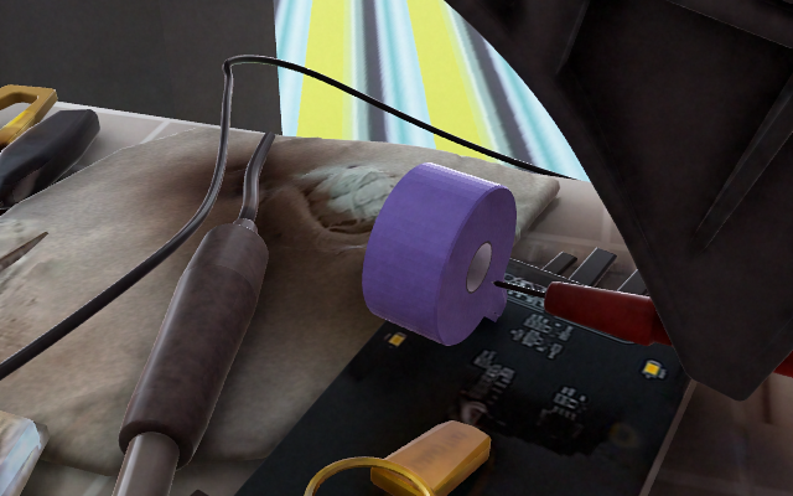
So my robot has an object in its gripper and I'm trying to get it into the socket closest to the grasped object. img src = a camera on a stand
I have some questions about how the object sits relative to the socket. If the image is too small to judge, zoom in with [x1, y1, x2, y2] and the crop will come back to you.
[420, 200, 610, 390]
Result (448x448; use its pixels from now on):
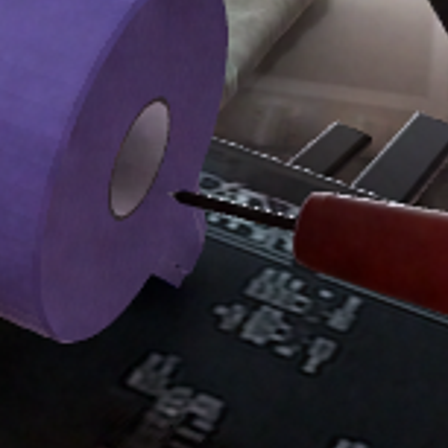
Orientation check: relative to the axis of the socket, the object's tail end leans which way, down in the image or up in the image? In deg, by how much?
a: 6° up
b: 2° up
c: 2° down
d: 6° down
a
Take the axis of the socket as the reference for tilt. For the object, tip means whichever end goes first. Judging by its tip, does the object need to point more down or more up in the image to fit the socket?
up
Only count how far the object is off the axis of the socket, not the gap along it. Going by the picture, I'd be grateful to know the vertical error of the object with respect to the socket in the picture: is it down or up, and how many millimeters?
Down, 2 mm
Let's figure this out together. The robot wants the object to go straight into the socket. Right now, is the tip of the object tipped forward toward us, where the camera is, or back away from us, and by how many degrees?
Forward toward us, 4 degrees.
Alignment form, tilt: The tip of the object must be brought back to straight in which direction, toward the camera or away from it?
The tip must be brought back 4° away from the camera.
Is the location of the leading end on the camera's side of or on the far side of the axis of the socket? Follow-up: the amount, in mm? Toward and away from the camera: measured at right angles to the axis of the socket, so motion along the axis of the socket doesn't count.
far side, 5 mm
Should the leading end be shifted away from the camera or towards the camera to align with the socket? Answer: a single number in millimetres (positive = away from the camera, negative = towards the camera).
-5
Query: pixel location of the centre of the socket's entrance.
(140, 159)
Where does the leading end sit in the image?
(167, 193)
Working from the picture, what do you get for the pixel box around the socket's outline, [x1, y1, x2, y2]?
[110, 101, 168, 215]
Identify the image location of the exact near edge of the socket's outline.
(120, 151)
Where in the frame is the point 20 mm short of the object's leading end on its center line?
(374, 245)
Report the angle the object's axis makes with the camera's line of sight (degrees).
75°
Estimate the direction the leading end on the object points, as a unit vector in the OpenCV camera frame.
[-0.90, -0.22, 0.37]
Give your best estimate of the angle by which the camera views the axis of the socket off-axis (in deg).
70°
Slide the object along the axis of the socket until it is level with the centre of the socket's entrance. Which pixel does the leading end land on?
(149, 186)
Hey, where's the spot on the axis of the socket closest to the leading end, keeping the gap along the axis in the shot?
(158, 166)
